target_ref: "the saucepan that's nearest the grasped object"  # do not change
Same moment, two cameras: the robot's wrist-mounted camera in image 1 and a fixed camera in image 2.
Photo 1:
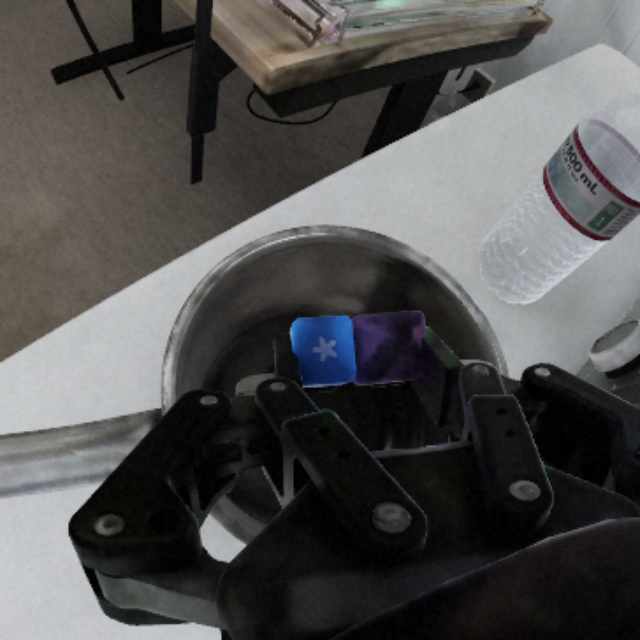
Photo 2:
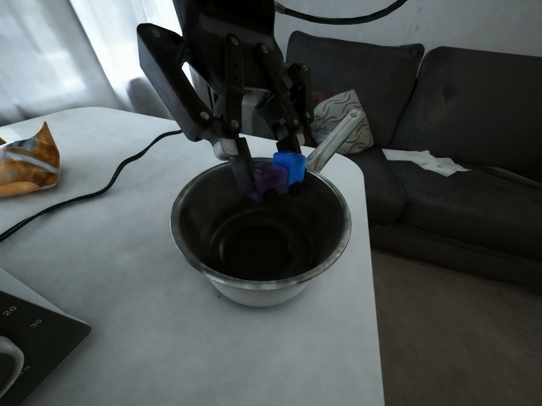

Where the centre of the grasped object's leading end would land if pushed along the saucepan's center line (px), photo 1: (341, 363)
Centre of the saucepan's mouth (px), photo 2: (263, 200)
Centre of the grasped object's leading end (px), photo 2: (274, 196)
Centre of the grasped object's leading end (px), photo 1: (347, 357)
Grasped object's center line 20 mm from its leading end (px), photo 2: (276, 174)
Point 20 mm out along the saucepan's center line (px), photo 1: (373, 369)
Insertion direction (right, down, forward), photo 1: [-0.14, 0.48, 0.87]
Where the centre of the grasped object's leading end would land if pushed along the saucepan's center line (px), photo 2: (274, 203)
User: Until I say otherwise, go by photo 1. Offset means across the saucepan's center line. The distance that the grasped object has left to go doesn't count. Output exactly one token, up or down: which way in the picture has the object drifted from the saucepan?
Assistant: up
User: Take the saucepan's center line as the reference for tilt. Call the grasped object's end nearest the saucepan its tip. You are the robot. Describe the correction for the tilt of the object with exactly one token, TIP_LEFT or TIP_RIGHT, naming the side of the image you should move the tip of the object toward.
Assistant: TIP_LEFT
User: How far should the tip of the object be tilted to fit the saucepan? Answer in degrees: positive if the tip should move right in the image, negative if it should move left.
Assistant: -8°
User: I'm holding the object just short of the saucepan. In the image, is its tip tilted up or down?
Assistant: Up
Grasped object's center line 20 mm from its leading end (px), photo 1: (357, 350)
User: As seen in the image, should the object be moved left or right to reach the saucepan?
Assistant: Right
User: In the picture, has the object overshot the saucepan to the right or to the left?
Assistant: It has overshot to the left.
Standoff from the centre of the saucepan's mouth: 8.4 mm
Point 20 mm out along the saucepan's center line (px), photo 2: (264, 183)
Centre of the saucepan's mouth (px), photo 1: (356, 383)
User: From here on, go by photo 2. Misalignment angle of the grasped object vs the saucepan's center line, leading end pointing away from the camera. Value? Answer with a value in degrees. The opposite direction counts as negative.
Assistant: -14
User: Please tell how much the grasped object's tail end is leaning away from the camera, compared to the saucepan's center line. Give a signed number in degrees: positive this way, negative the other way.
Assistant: 14
